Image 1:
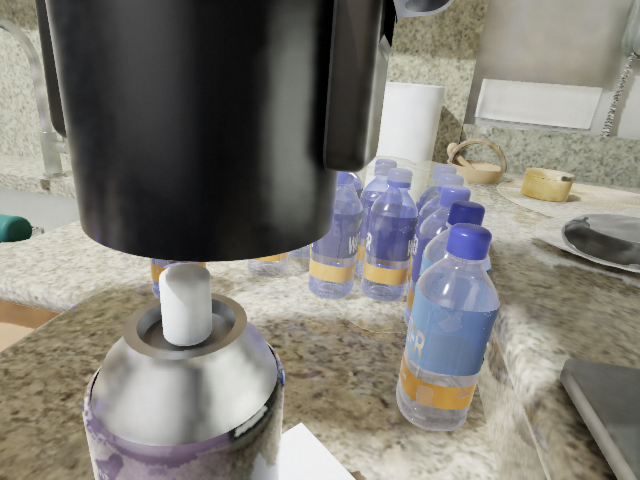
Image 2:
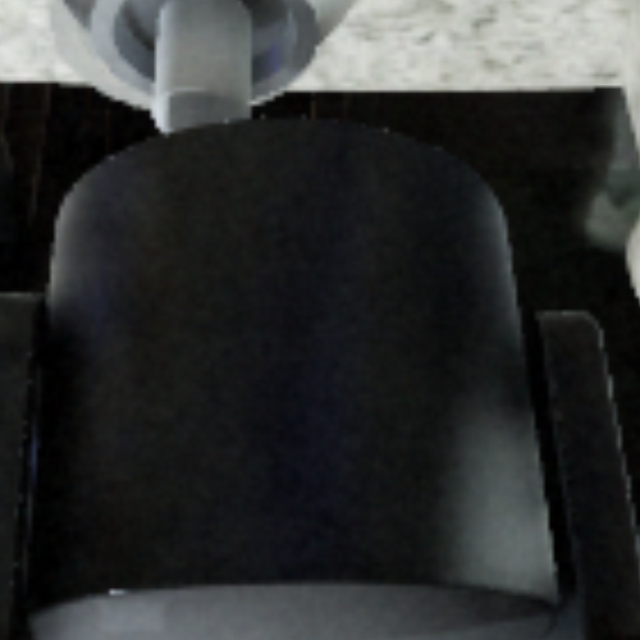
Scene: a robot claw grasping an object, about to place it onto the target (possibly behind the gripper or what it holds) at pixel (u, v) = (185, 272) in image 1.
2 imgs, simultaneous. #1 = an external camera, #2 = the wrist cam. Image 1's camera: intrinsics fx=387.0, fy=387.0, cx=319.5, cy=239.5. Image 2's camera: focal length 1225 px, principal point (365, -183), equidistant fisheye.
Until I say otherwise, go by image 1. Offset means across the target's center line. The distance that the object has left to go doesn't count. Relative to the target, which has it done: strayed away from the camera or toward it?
toward
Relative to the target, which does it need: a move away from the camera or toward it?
away
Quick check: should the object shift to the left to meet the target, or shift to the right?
It should shift to the left.
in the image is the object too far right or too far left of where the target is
too far right
